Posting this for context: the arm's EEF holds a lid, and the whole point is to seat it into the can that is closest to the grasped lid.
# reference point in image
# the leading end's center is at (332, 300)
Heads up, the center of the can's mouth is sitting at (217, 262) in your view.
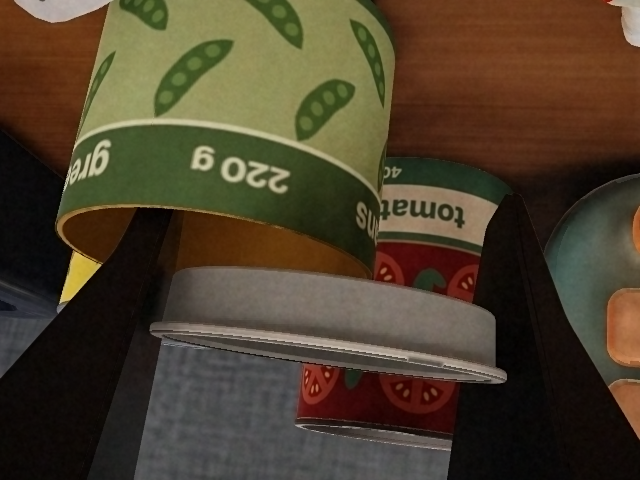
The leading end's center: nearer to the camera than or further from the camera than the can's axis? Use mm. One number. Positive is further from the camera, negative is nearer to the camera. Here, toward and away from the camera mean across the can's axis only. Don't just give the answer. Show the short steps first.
Leading end at (332, 300), can at (217, 262)
Gap along the axis ≈ 6.7 mm
Pushed straight in, it lands at (337, 265)
Its miss has a component of 15.6 px nearer to the camera
Scale that way ≈ 1.35 px/mm
Offset = 15.6 / 1.35 = 11.6 mm
=> -11.6

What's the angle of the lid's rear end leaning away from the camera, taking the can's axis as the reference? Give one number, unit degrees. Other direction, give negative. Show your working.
If it were straight, the lid would be seen about 77° from end-on
It's seen about 83° from end-on
Its rear end leans 83 - 77 = 6° further from the camera, so its leading end points nearer to the camera
=> 6

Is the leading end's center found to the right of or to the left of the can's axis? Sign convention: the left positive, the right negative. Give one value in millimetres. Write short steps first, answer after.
Leading end at (332, 300), can at (217, 262)
Gap along the axis ≈ 6.7 mm
Pushed straight in, it lands at (337, 265)
Its miss has a component of 119.1 px to the right
Scale that way ≈ 5.15 px/mm
Offset = 119.1 / 5.15 = 23.1 mm
=> -23.1
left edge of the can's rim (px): (65, 239)
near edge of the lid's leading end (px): (354, 276)
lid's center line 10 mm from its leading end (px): (325, 354)
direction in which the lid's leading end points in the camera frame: [0.13, -0.97, 0.21]
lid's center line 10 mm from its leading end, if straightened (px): (325, 353)
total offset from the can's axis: 25.8 mm
